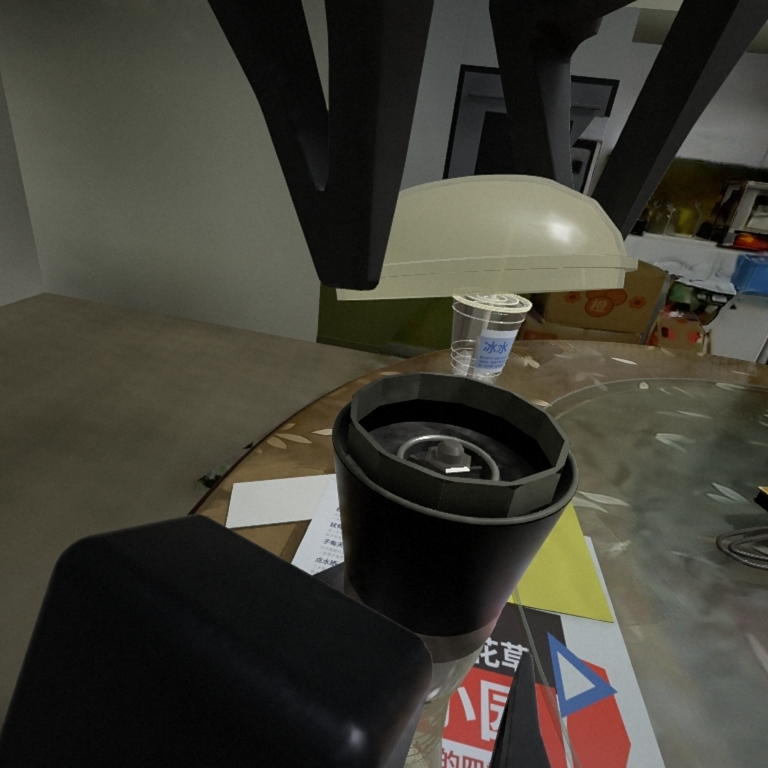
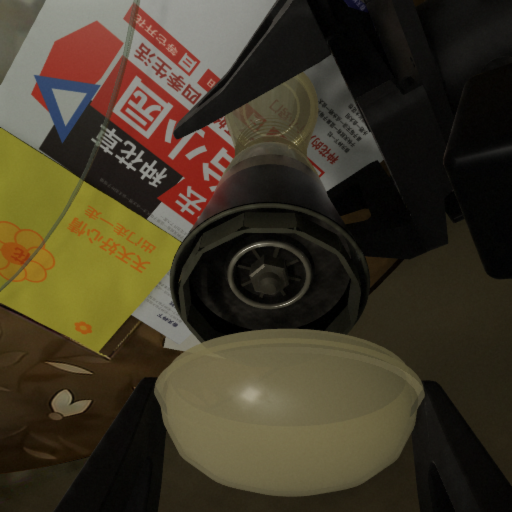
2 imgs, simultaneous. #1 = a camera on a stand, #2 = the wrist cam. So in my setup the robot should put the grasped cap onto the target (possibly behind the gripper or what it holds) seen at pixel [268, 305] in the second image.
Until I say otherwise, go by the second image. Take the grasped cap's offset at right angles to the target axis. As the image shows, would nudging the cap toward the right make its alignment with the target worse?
Yes
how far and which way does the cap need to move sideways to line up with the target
4.3 mm left
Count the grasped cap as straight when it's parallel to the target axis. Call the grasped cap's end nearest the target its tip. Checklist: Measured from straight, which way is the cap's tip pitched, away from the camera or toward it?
The tip is pitched 17.4° toward the camera.
